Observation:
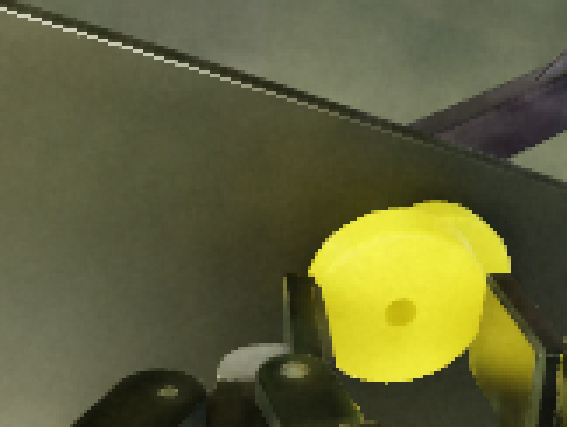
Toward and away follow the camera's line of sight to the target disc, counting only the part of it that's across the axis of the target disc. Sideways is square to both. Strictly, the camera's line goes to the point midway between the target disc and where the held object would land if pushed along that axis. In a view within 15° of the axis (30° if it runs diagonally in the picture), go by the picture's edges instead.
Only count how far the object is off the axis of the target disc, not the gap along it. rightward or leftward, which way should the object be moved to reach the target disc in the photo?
rightward
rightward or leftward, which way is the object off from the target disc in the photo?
leftward
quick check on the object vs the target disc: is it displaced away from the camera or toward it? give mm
toward the camera, 15.1 mm
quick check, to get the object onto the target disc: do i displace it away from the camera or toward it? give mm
away from the camera, 15.1 mm
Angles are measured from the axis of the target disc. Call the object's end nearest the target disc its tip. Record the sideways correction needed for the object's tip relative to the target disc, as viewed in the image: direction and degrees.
Left, 11°
